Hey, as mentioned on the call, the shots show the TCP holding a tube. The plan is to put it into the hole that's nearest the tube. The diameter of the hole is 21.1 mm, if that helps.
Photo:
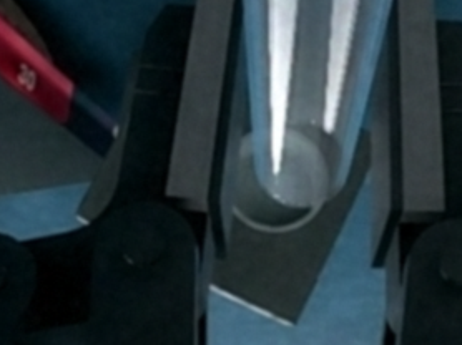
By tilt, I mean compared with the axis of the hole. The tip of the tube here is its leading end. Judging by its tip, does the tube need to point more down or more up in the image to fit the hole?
up
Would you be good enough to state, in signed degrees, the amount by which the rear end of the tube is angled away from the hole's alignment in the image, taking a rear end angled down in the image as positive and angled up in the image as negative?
-8°
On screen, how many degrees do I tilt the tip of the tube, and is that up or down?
8°, up
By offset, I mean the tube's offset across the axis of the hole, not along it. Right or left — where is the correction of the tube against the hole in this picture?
Left
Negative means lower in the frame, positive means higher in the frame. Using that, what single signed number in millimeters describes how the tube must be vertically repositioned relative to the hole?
-2 mm
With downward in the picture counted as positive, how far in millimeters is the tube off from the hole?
-2 mm
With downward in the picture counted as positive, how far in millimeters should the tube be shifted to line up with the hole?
+2 mm
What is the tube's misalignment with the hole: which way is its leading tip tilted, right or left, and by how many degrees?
Right, 3 degrees
